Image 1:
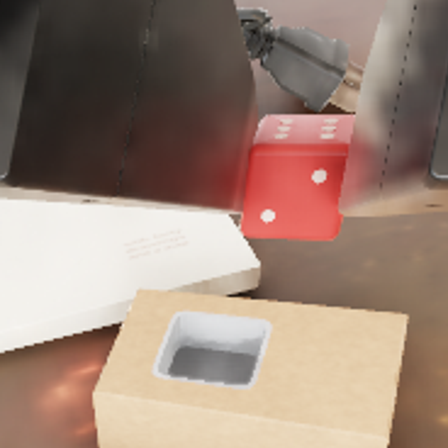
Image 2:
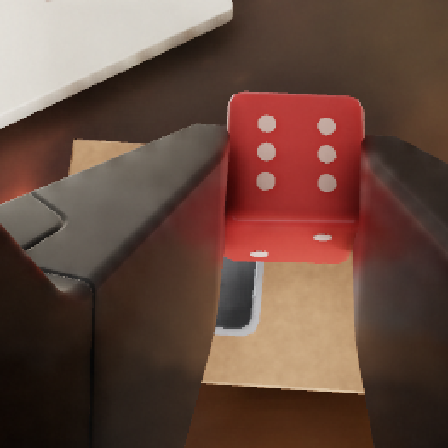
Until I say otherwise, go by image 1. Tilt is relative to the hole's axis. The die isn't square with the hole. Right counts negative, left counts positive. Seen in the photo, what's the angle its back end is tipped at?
-2°
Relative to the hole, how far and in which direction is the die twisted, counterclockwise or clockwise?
It's twisted 2° counterclockwise.
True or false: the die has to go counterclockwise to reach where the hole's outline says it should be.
False.
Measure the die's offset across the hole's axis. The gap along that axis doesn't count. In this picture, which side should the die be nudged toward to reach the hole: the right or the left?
It should be nudged toward the left.
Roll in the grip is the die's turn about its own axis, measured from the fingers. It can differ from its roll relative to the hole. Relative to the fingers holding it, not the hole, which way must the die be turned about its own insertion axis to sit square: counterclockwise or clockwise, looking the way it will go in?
Clockwise
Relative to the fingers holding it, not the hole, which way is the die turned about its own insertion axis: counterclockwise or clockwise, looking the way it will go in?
Counterclockwise
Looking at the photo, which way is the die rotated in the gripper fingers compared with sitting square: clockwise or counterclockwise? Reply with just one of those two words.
counterclockwise
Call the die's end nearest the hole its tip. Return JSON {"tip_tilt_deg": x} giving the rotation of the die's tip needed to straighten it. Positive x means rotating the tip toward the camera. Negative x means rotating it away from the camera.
{"tip_tilt_deg": -11}
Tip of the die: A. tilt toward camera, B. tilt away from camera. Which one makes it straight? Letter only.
B
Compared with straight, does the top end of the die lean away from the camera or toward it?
away
